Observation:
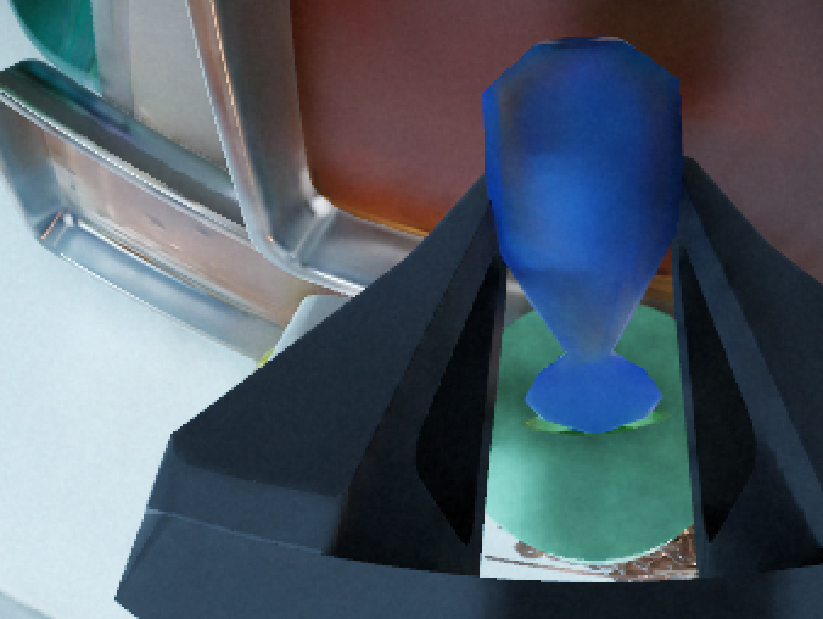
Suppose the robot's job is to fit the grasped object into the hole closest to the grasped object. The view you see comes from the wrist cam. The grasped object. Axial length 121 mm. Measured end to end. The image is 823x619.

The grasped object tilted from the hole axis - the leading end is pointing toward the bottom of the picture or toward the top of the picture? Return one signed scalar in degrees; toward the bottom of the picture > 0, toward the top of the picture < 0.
8.6
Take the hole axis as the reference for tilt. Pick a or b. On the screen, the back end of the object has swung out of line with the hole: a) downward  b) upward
b
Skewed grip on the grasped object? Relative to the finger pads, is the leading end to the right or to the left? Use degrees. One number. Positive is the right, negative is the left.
0.8
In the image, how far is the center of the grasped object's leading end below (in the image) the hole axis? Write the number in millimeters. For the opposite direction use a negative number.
3.7
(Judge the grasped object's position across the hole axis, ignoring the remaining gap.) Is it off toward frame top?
No
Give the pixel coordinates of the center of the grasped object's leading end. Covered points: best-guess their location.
(595, 428)
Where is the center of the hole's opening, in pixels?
(594, 421)
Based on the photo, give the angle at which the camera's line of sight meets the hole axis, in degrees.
14.3°
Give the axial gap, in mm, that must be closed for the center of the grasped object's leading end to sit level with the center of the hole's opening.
Unclear from nearly end-on: about 0 to 16 mm. A side view would help.
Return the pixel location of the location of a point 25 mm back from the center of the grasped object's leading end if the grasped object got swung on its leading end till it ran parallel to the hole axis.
(592, 404)
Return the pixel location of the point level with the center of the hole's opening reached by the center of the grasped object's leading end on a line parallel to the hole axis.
(596, 434)
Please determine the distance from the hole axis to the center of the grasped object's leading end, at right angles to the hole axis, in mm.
3.8 mm
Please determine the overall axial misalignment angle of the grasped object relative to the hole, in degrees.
8.7°
